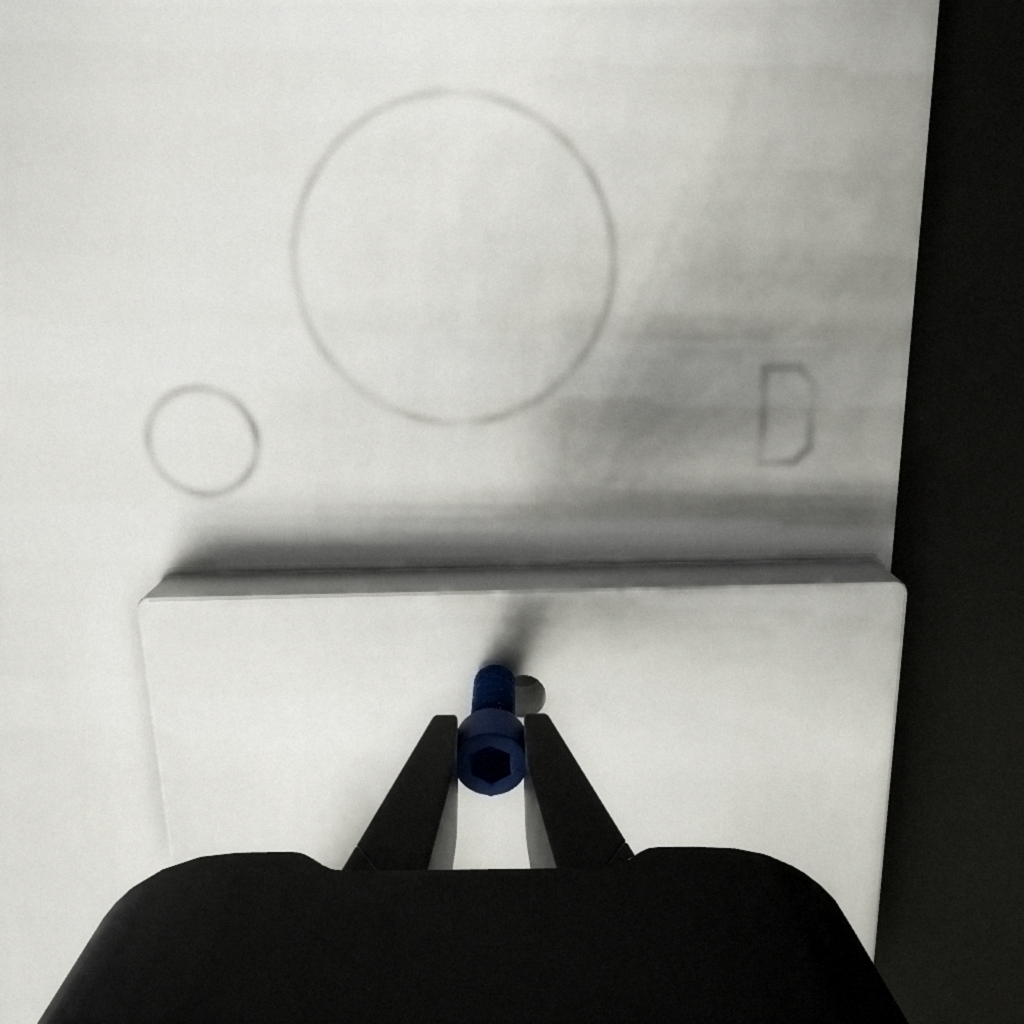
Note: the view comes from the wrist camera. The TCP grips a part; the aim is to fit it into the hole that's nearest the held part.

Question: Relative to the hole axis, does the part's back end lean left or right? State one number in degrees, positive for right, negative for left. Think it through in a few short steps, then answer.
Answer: Leading end at (494, 681)
20 mm back along its center line: (491, 737)
If it were straight, that would be at (492, 729)
The difference has a component of 0.9 px left
At about 5.63 px/mm, that's 0.9 / 5.63 = 0.2 mm
Its back end leans asin(0.2 / 20) = 1° that way, so its leading end points right
Answer: -1
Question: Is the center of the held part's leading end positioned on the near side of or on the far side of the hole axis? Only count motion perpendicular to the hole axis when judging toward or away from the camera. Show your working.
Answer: Leading end at (494, 681), hole at (523, 696)
Gap along the axis ≈ 0.6 mm
Pushed straight in, it lands at (494, 680)
Its miss has a component of 16.3 px to the near side
Scale that way ≈ 4.61 px/mm
Offset = 16.3 / 4.61 = 3.5 mm
Answer: near side
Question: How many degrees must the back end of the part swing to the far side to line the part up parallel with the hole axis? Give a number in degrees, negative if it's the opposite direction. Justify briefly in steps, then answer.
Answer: If it were straight, the part would be seen about 25° from end-on
It's seen about 30° from end-on
Its back end leans 30 - 25 = 5° to the far side, so its leading end points to the near side
Answer: -5
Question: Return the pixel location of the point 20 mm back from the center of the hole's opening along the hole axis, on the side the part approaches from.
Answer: (524, 746)
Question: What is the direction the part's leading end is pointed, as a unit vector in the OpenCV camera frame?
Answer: [0.01, -0.33, 0.94]
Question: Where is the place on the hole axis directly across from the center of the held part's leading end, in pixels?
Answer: (523, 697)
